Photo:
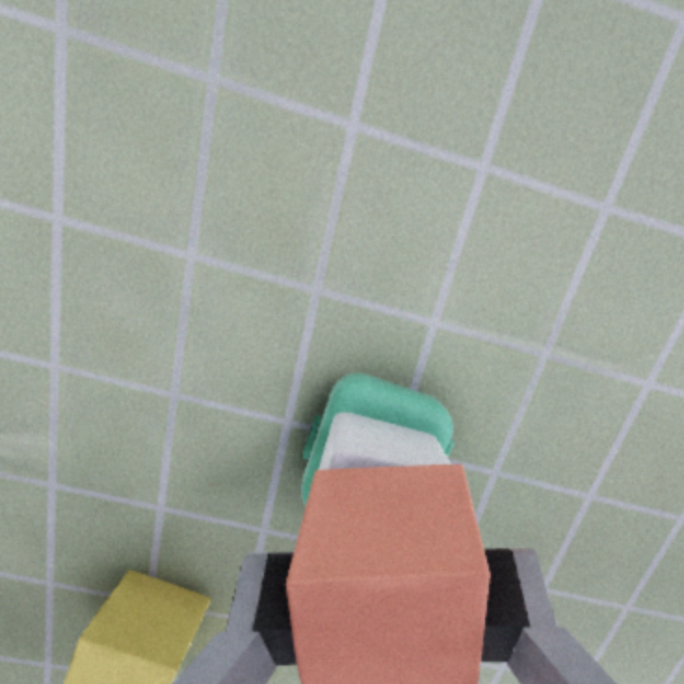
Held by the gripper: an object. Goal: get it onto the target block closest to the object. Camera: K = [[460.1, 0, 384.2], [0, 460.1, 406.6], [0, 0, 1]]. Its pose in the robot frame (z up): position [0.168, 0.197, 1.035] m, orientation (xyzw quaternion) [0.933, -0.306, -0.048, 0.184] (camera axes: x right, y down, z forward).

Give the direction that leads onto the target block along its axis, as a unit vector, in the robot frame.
[0.00, 0.00, -1.00]
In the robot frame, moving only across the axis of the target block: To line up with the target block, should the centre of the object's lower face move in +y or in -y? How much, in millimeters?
+y, 1 mm
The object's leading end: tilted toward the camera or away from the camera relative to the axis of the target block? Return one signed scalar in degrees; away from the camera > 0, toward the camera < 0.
-5
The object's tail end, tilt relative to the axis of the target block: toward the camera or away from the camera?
Away
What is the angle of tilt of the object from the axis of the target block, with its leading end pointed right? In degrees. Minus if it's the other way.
1
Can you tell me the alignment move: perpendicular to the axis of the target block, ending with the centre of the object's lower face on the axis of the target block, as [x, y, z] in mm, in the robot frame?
[-1.6, 1.0, 0.0]
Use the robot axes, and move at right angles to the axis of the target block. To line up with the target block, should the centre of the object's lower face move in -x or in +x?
-x
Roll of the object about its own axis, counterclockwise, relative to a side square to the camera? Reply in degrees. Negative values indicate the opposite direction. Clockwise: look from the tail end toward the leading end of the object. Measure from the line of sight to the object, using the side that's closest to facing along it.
-1
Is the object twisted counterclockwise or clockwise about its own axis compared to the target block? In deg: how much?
Counterclockwise, 18°
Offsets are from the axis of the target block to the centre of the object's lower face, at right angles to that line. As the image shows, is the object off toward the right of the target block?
Yes
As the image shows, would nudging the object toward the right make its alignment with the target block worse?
Yes
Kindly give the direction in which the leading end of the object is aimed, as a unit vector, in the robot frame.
[0.07, 0.07, -1.00]
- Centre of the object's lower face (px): (390, 523)
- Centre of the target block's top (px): (382, 519)
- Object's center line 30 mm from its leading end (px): (394, 631)
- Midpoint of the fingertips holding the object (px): (389, 558)
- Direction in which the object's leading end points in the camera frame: [-0.01, -0.46, 0.89]
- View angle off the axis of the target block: 36°
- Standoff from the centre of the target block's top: 2 mm
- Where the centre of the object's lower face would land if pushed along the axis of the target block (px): (390, 519)
